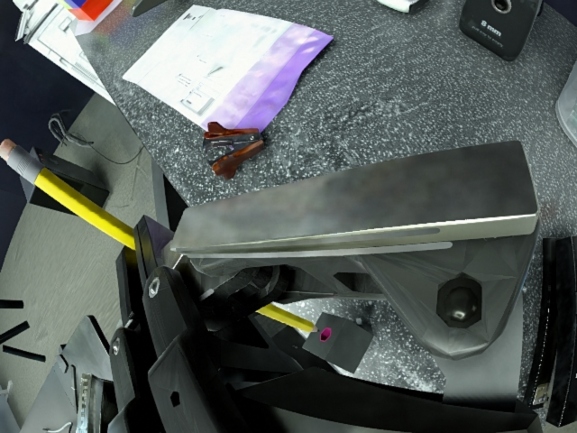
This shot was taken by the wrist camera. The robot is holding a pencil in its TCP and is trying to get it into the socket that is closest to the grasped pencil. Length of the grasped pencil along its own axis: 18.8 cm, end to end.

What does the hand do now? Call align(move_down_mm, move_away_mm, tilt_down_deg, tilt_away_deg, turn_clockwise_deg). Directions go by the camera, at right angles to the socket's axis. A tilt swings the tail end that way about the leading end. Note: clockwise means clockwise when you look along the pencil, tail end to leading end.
align(-0.1, -0.4, -5, 22, 0)
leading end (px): (319, 331)
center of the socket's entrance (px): (325, 334)
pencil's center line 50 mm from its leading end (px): (267, 309)
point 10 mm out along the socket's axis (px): (314, 328)
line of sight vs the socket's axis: 55°
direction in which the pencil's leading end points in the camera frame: [0.62, 0.52, 0.59]
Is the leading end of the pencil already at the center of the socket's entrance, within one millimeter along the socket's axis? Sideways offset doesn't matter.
no
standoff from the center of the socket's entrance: 5.3 mm
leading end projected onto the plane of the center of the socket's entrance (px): (325, 334)
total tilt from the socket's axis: 22°
